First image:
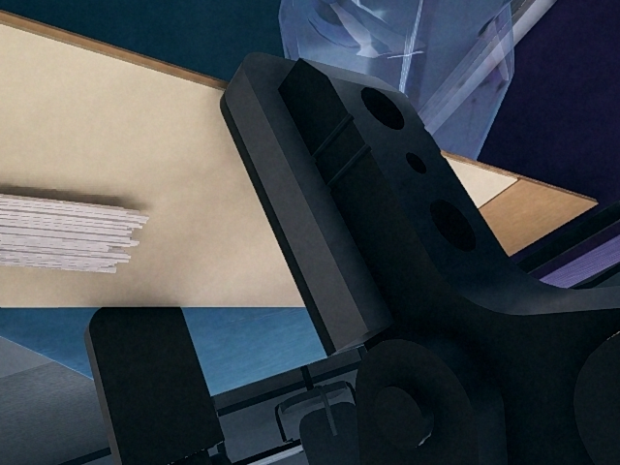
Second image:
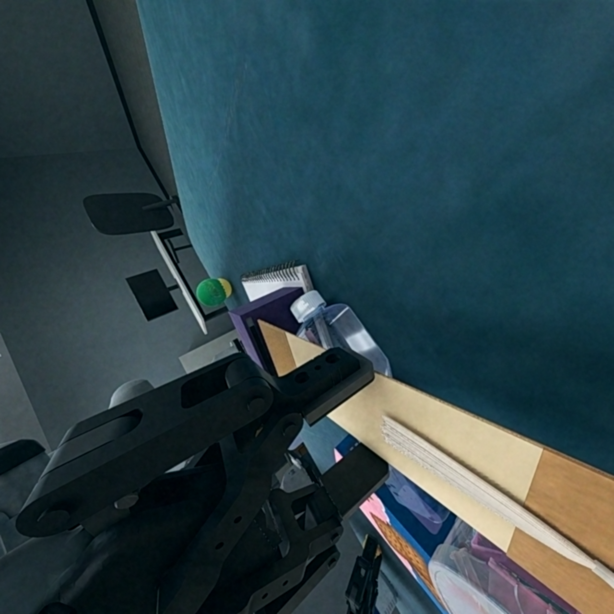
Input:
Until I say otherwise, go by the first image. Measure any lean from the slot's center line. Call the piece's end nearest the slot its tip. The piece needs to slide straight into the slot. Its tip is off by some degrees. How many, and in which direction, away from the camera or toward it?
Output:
7 degrees, away from the camera.
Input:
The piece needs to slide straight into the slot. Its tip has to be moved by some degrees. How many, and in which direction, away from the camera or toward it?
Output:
7 degrees, toward the camera.
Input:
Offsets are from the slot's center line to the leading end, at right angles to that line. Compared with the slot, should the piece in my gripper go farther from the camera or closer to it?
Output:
It should go closer to the camera.
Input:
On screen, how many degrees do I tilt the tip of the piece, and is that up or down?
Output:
8°, up
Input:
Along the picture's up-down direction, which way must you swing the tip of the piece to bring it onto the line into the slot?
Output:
Upward
